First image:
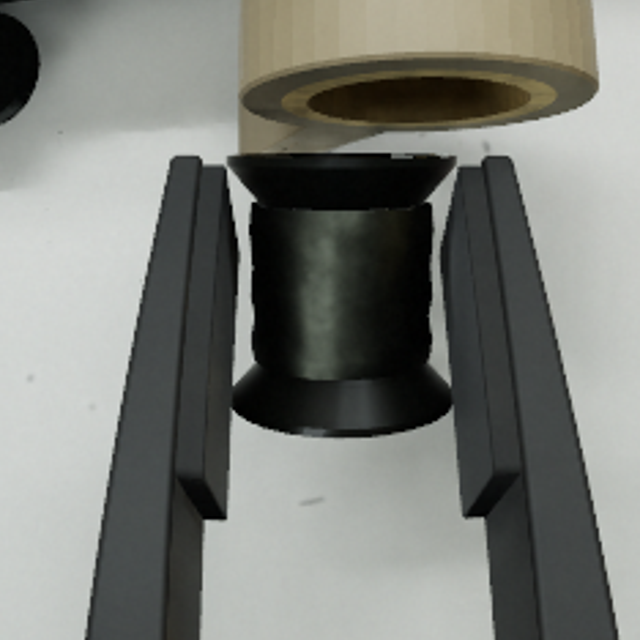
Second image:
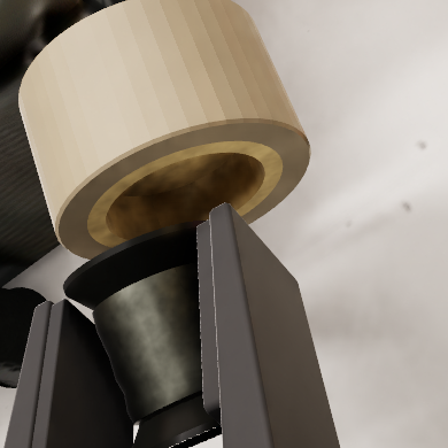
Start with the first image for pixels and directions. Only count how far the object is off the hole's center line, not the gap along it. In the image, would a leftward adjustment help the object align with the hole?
No
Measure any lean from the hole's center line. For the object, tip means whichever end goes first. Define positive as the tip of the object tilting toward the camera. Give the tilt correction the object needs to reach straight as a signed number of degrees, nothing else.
-9
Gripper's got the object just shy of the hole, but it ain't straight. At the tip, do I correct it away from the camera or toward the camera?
Away
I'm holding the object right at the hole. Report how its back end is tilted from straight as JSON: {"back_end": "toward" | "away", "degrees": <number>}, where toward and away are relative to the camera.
{"back_end": "away", "degrees": 9}
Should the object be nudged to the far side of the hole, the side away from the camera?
Yes
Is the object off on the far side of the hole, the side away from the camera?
No
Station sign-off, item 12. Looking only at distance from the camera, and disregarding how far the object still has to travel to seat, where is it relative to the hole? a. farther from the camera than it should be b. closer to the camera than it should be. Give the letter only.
b
